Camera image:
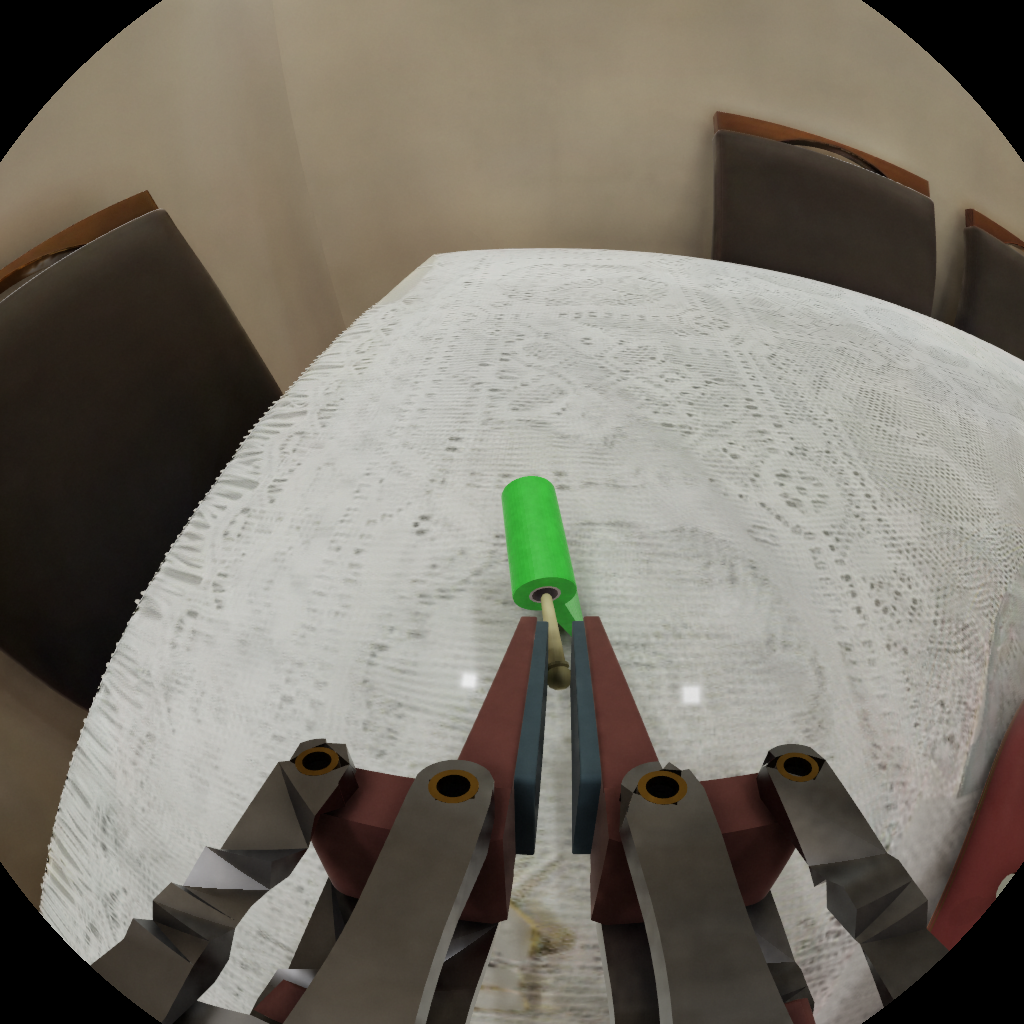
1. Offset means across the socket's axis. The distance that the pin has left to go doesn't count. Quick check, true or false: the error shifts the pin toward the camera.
True

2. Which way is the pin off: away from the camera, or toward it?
toward

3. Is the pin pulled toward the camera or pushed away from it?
pulled
